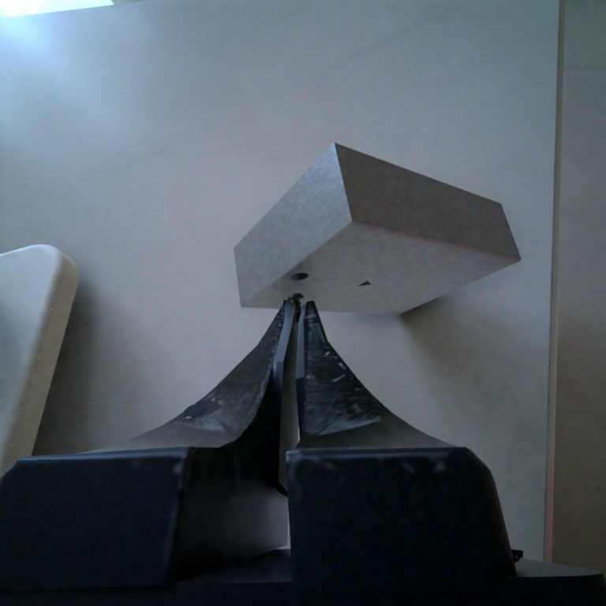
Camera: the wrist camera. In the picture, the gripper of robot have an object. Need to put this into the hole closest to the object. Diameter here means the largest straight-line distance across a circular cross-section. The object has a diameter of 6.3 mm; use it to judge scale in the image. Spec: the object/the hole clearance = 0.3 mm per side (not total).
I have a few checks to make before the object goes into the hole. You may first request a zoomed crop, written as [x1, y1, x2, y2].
[240, 260, 340, 360]
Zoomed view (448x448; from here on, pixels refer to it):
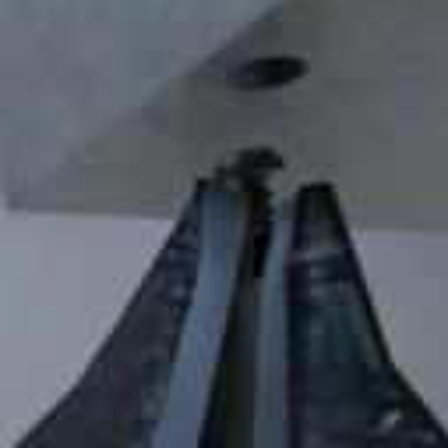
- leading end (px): x=246, y=151
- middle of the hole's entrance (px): x=266, y=73
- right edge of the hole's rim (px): x=308, y=66
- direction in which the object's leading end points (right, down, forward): [-0.18, -0.98, 0.10]
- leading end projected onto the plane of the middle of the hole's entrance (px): x=239, y=114
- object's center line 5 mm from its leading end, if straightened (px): x=255, y=207

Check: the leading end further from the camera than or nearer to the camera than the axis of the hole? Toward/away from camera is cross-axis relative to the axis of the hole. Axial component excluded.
further

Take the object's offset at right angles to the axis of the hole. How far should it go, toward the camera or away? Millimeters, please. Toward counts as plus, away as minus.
+8.3 mm

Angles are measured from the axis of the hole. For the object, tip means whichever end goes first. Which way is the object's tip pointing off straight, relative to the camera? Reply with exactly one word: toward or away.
toward

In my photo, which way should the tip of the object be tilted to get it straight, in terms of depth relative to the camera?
Away from the camera
